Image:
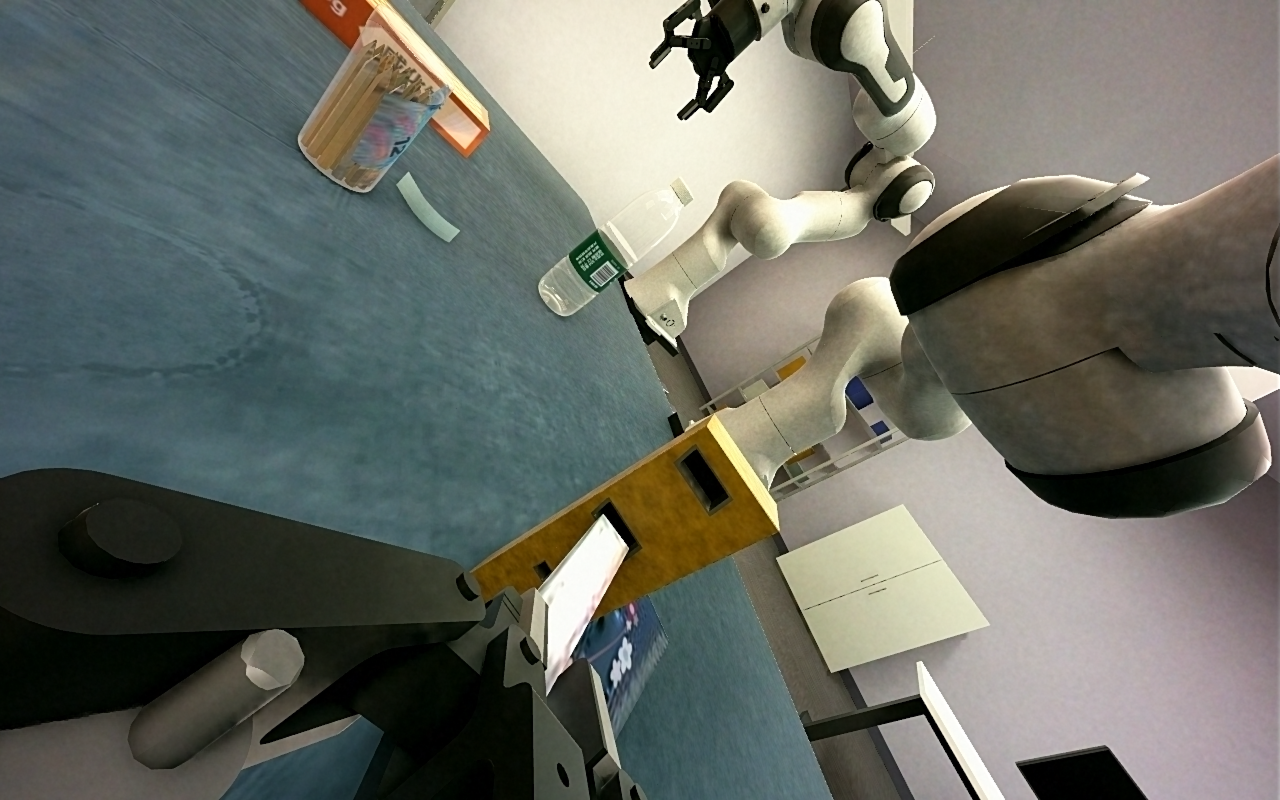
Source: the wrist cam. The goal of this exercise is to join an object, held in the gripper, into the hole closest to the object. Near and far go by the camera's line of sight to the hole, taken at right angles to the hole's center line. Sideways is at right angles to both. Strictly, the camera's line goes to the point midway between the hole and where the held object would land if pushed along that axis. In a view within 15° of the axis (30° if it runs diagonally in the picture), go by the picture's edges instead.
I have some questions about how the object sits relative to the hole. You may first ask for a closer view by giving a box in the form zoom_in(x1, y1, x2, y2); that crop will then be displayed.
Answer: zoom_in(510, 440, 710, 640)
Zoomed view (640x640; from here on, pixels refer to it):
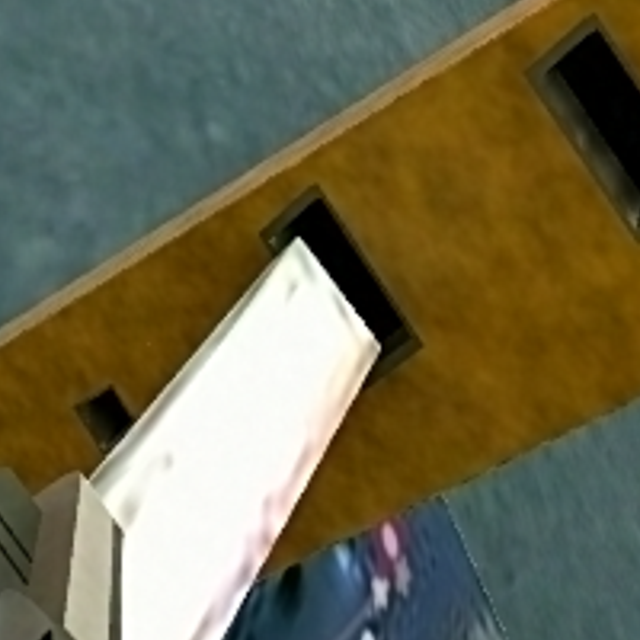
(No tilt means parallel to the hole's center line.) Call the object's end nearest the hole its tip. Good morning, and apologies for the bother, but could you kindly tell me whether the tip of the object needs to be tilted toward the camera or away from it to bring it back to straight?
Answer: Away
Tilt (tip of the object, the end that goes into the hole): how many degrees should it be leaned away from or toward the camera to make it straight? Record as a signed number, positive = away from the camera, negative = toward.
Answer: 7.3°
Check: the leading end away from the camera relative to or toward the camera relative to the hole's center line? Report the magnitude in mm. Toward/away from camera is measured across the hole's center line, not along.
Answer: 0.1 mm toward
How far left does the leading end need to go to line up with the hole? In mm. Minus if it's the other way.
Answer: -0.5
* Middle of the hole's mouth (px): (339, 287)
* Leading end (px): (324, 302)
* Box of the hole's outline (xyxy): [270, 198, 410, 377]
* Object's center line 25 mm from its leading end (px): (242, 422)
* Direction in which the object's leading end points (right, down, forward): [0.33, -0.26, 0.91]
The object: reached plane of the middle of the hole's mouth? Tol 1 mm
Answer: No
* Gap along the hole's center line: 5.1 mm
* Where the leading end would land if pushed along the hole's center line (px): (337, 285)
